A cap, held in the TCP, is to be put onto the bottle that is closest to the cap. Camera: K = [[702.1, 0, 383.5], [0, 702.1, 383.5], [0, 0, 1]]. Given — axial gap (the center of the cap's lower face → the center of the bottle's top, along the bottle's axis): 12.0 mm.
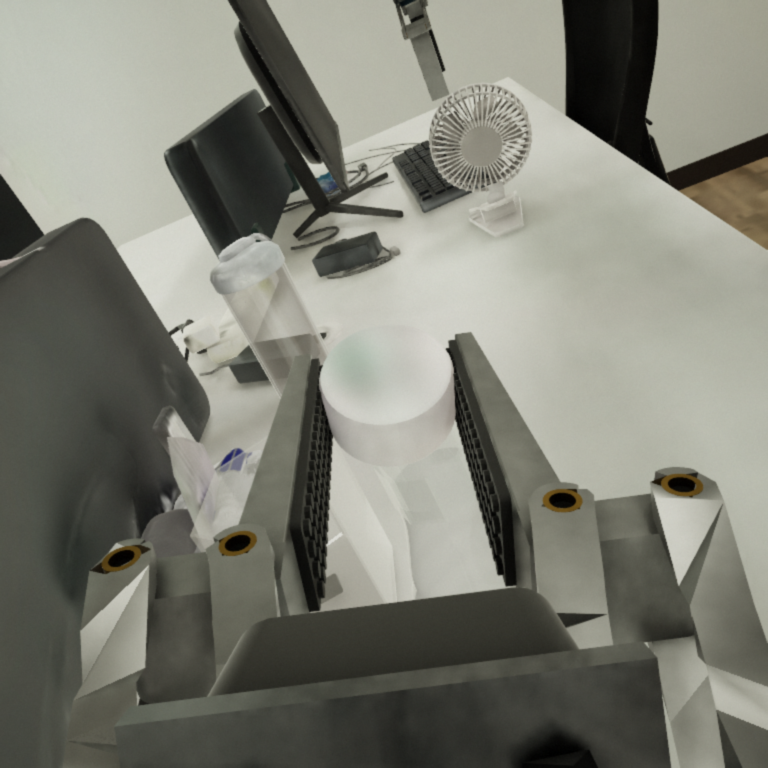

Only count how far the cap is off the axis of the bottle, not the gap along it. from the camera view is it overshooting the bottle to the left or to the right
to the left

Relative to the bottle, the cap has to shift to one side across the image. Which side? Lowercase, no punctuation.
right

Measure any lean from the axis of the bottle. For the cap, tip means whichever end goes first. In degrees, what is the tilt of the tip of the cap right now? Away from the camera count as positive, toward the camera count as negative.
+24°
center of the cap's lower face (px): [392, 417]
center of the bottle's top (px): [420, 448]
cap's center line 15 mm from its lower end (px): [386, 380]
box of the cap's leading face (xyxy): [331, 370, 454, 469]
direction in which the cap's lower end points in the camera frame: [0.10, 0.64, 0.76]
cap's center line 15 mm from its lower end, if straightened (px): [370, 370]
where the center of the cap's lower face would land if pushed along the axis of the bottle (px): [409, 451]
